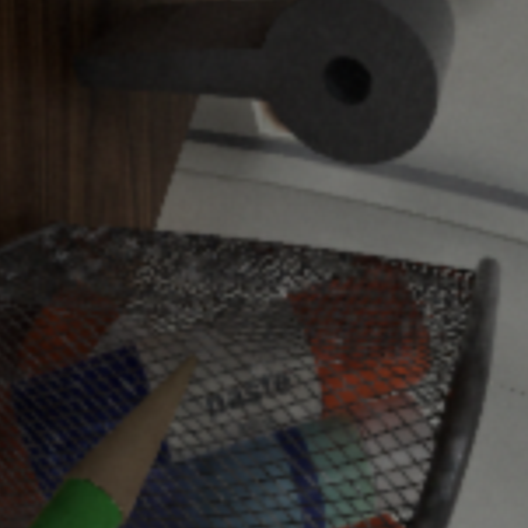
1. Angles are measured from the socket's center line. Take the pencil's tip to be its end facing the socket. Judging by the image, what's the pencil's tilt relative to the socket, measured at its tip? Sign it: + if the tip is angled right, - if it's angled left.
3.1°
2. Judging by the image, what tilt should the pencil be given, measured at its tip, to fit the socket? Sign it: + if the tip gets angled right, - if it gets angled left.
-3.1°
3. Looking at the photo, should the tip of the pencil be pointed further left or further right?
It should be pointed further left.
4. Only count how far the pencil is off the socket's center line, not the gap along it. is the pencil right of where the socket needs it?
yes
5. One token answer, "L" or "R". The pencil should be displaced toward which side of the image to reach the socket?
L
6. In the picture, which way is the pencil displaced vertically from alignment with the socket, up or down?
Up
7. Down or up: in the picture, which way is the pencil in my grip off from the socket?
up
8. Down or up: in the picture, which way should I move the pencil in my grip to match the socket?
down
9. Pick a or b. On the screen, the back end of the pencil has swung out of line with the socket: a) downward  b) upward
a
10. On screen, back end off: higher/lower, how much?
Lower, 12.3°
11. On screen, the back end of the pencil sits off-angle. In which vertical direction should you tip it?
Up
